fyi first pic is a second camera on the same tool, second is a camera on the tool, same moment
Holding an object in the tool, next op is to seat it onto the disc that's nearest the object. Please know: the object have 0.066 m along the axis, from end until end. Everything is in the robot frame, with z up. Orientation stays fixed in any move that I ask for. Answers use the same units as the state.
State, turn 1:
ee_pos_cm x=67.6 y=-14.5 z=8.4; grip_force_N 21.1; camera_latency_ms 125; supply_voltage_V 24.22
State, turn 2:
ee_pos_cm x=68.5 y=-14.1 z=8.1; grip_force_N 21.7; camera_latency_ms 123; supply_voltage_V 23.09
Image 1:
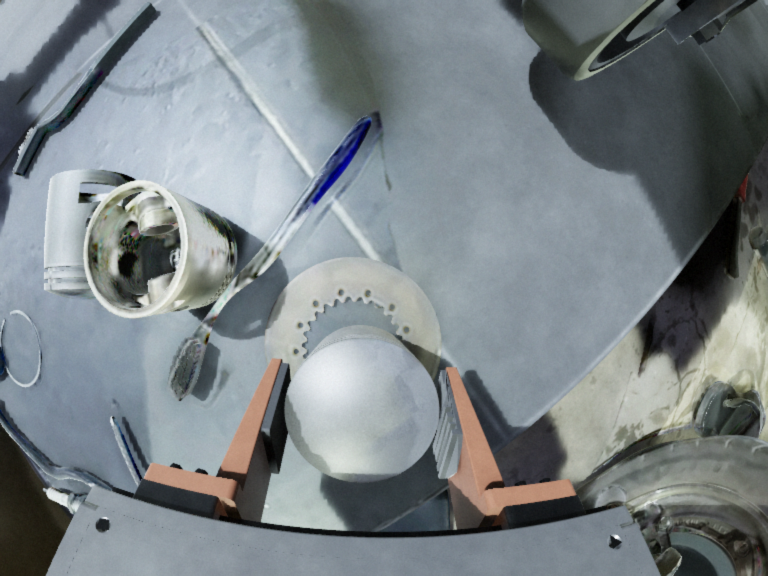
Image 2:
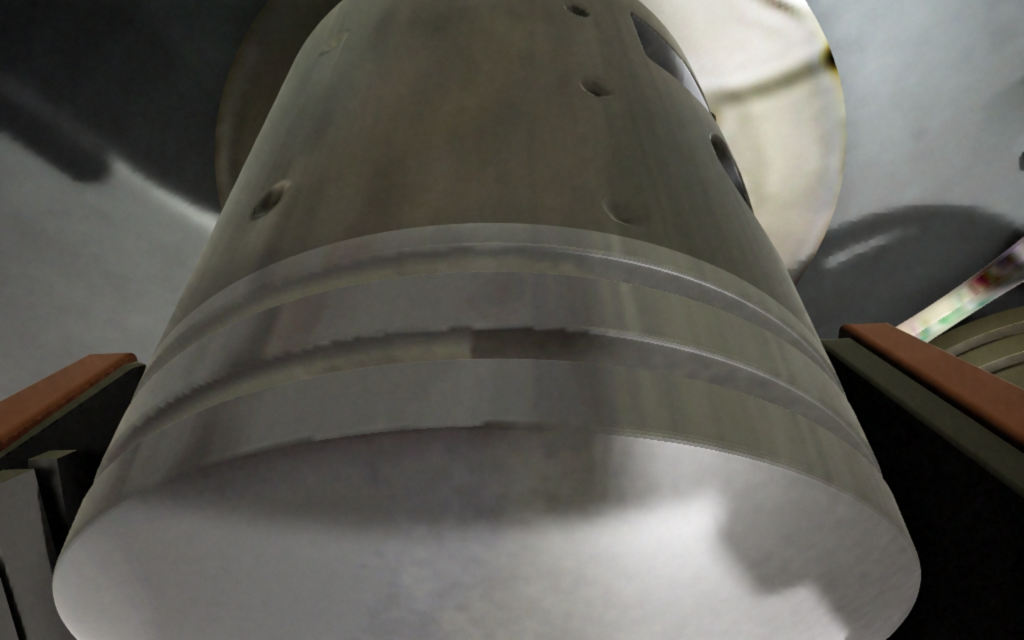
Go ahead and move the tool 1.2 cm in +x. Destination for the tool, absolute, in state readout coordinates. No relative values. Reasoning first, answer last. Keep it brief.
Now at x=68.5 y=-14.1 z=8.1
Move by x=1.2 y=0.0 z=0.0
x: 68.5 + 1.2 = 69.7
y: -14.1 + 0.0 = -14.1
z: 8.1 + 0.0 = 8.1
So: x=69.7 y=-14.1 z=8.1
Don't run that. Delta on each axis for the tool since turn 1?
x=0.9 y=0.4 z=-0.3
